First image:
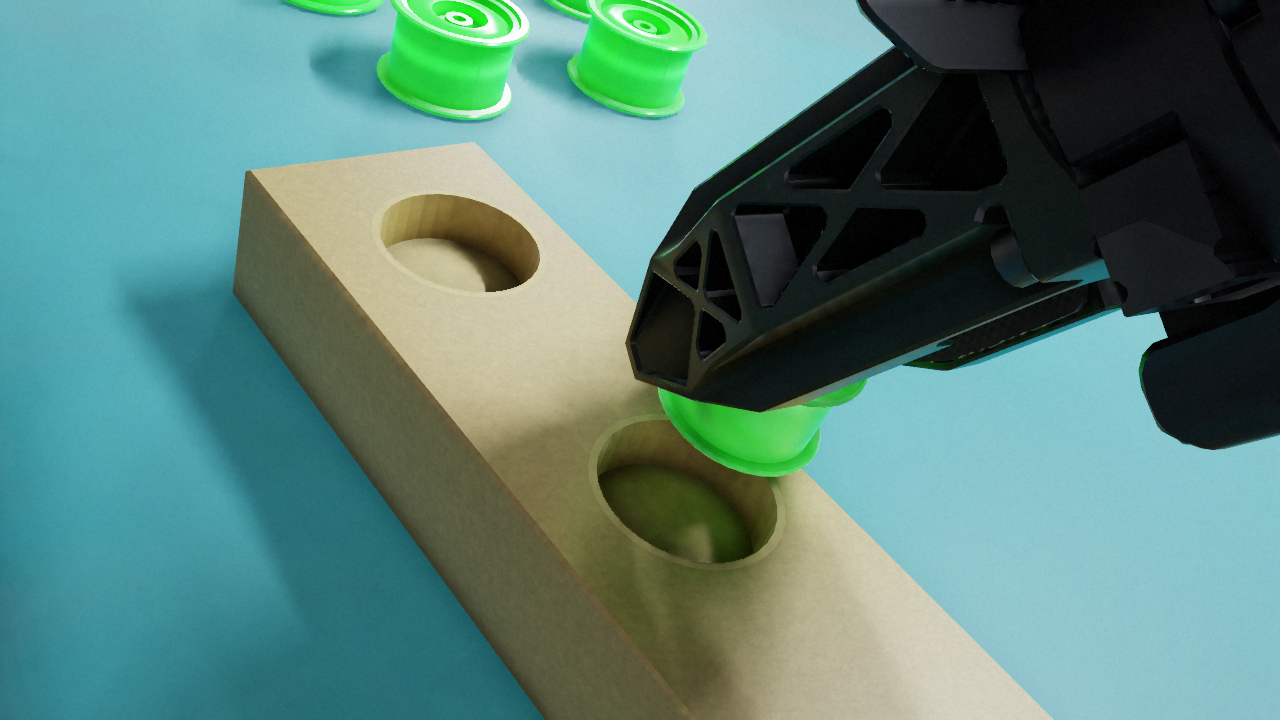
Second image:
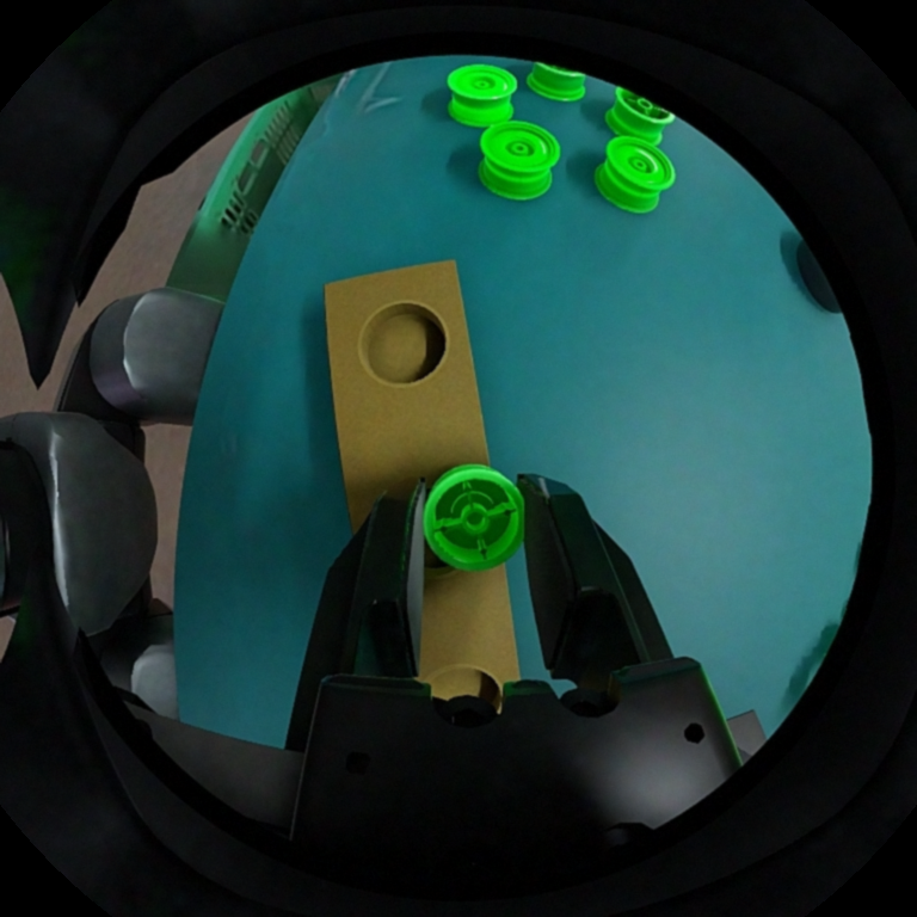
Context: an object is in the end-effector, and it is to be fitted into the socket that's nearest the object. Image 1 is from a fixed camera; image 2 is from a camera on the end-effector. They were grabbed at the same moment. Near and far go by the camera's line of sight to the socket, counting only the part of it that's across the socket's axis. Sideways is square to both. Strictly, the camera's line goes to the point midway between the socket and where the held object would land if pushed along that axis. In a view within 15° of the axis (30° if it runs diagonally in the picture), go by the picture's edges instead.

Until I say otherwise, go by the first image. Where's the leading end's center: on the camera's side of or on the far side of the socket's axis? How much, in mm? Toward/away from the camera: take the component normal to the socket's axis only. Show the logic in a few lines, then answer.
Leading end at [738, 408], socket at [688, 487]
Gap along the axis ≈ 5.6 mm
Pushed straight in, it lands at [725, 434]
Its miss has a component of 63.5 px away from the camera
Scale that way ≈ 4.39 px/mm
Offset = 63.5 / 4.39 = 14.5 mm
Answer: far side, 14.5 mm

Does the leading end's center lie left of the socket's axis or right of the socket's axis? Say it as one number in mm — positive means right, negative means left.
1.5

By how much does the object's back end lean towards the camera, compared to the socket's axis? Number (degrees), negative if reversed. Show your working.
Leading end at [738, 408]
10 mm back along its center line: [767, 362]
If it were straight, that would be at [763, 358]
The difference has a component of 1.4 px towards the camera
At about 3.93 px/mm, that's 1.4 / 3.93 = 0.4 mm
Its back end leans asin(0.4 / 10) = 2° that way, so its leading end points away from the camera
Answer: 2

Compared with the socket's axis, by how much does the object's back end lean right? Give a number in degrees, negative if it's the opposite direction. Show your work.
Leading end at [738, 408]
10 mm back along its center line: [767, 362]
If it were straight, that would be at [763, 358]
The difference has a component of 5.3 px right
At about 6.98 px/mm, that's 5.3 / 6.98 = 0.8 mm
Its back end leans asin(0.8 / 10) = 5° that way, so its leading end points left
Answer: 5

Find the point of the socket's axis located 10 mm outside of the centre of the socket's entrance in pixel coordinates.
[712, 438]

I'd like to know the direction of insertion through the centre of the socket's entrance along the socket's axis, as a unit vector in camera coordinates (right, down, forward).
[-0.30, 0.74, 0.60]

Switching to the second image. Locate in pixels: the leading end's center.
[472, 509]

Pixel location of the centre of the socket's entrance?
[431, 533]

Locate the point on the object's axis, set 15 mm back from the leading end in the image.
[475, 521]

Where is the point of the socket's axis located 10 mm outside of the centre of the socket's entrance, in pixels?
[429, 539]

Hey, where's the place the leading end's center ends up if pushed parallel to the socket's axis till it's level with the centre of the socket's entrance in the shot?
[471, 507]

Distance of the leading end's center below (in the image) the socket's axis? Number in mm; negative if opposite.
-7.8
